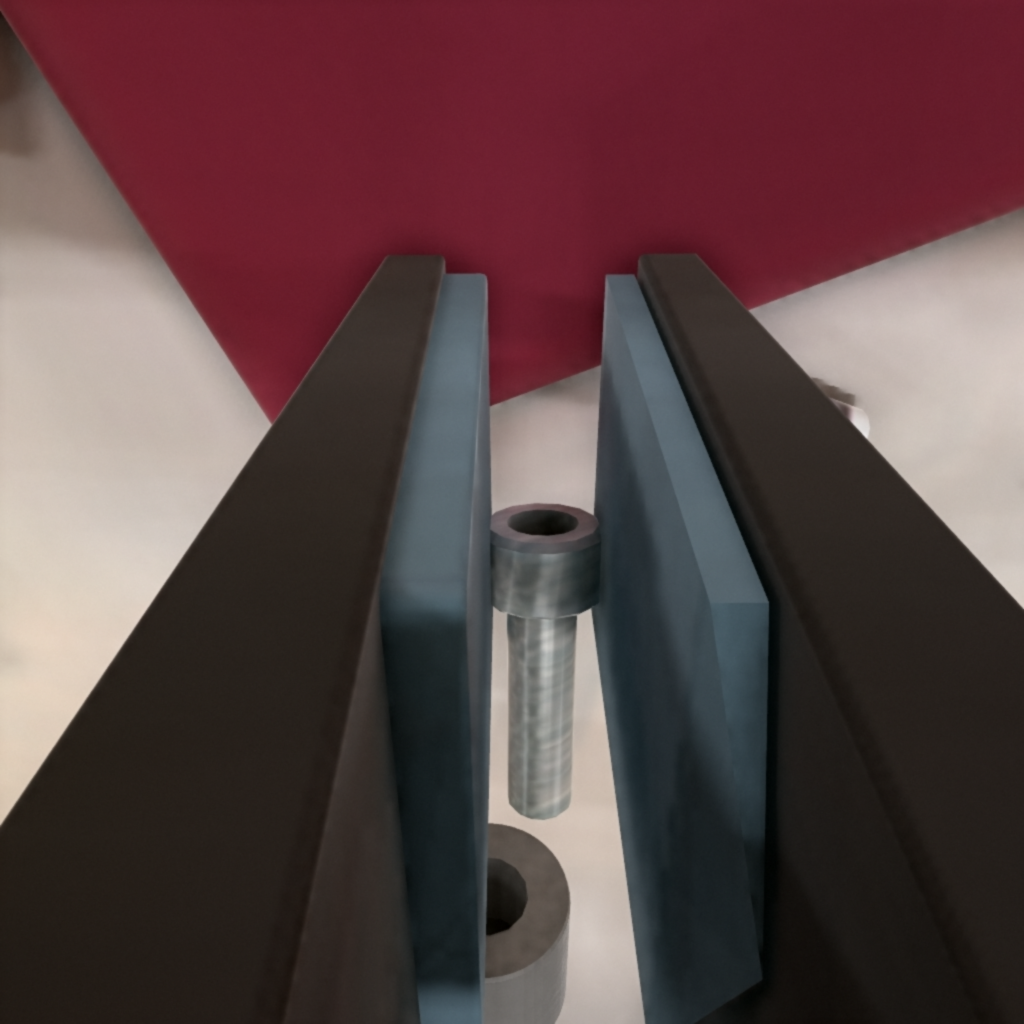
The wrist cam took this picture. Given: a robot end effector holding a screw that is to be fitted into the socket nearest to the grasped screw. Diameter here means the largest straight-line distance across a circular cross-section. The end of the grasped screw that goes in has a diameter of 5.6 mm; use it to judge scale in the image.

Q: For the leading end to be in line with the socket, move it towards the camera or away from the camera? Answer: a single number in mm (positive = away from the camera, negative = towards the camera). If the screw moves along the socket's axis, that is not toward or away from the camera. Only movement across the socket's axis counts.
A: 0
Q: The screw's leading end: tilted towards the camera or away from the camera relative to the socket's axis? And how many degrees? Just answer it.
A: towards, 15°
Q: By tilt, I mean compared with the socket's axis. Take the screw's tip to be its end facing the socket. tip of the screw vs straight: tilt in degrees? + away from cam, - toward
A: -15°
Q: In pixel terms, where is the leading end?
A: (539, 801)
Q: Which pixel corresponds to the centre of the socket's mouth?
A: (485, 894)
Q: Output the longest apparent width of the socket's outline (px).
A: 84 px
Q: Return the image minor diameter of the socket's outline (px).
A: 77 px
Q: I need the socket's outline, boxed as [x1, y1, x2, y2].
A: [443, 857, 527, 935]
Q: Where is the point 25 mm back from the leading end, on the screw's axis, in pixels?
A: (542, 534)
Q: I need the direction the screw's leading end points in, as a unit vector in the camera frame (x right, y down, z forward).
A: [0.00, 0.94, 0.35]
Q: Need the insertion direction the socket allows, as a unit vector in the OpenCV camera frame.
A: [0.01, 0.82, 0.58]
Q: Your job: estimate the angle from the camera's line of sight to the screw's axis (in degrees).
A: 52°
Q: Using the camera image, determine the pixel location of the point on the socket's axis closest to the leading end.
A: (481, 799)
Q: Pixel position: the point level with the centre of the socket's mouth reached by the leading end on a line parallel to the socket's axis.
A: (538, 896)
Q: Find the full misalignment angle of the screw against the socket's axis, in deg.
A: 15°
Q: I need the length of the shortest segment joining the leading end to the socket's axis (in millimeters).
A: 5 mm
